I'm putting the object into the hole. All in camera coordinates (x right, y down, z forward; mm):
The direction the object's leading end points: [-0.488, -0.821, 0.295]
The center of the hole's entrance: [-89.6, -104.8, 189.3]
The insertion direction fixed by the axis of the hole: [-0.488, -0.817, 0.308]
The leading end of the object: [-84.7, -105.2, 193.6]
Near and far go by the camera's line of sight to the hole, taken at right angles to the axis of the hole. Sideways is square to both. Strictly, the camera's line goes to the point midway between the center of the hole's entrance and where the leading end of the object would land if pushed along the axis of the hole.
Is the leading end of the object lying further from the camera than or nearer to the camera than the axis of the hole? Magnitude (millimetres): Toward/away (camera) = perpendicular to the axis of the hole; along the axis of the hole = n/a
4.0 mm further

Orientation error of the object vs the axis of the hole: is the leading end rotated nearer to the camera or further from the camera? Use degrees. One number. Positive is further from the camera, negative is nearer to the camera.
-1

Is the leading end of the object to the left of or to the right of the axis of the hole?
right
